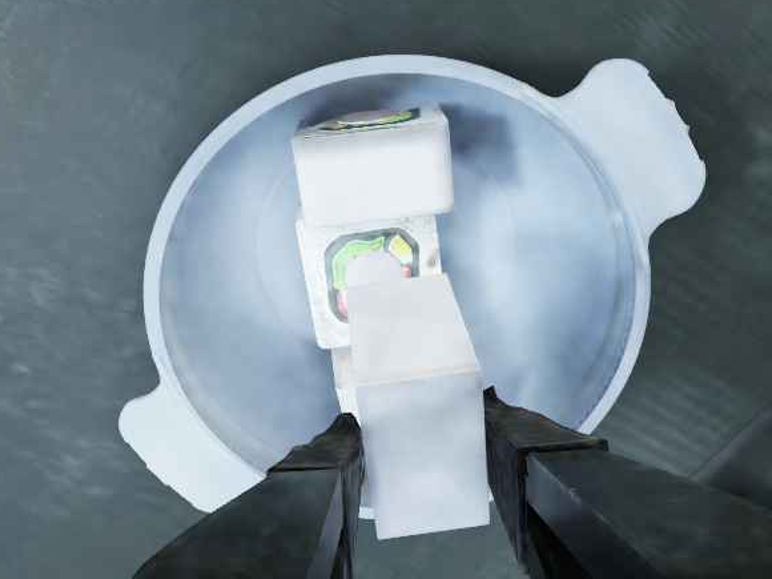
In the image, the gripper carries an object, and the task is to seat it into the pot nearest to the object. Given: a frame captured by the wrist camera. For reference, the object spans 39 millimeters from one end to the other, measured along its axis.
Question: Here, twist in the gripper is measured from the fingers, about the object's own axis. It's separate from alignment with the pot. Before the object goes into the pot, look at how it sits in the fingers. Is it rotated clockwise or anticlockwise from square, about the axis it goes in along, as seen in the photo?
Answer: It's rotated anticlockwise from square.

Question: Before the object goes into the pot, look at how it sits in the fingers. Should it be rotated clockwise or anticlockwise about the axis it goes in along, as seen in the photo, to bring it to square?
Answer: It should be rotated clockwise.

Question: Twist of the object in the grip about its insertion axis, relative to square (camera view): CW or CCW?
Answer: CCW

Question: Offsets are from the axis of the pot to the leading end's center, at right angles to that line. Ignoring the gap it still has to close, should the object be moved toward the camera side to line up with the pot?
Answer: Yes

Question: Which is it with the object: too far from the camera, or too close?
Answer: Too far from the camera, 3.1 mm.

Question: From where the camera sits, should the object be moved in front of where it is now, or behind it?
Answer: in front

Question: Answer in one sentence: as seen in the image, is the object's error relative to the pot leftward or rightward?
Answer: Its error is leftward.

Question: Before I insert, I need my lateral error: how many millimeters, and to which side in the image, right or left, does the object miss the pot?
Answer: 0.7 mm, left

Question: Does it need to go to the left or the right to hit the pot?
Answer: right

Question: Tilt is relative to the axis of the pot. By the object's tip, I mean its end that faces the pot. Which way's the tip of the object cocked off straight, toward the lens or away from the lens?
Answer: Toward
